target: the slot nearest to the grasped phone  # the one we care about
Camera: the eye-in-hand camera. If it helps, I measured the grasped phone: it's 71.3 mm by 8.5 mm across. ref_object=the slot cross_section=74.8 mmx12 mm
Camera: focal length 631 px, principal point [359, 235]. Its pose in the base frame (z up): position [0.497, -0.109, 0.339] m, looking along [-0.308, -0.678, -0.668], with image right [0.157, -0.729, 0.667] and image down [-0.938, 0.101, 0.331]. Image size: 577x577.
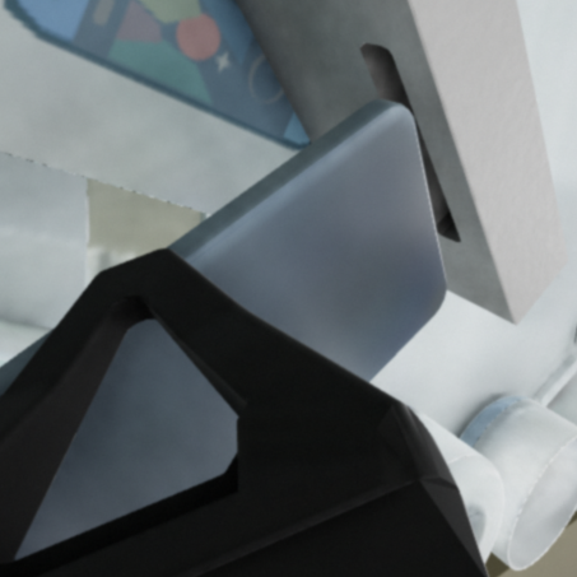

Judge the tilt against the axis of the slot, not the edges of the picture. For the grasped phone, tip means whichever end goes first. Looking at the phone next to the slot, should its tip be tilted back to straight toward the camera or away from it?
Its tip should be tilted back toward the camera.
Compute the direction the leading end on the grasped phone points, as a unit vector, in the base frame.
[0.51, -0.86, -0.04]
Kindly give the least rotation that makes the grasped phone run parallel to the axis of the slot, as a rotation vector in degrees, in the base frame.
[-2, -2, 9]
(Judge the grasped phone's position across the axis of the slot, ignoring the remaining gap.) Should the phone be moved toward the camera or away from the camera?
away from the camera
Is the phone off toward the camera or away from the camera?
toward the camera
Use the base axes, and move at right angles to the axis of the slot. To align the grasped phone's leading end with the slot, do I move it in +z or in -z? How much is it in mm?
-z, 12.8 mm
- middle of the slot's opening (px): [415, 154]
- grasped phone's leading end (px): [424, 204]
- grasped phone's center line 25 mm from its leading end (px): [362, 258]
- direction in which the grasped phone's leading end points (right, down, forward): [0.68, -0.58, 0.45]
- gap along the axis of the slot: 12.6 mm
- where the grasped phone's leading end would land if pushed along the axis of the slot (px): [452, 174]
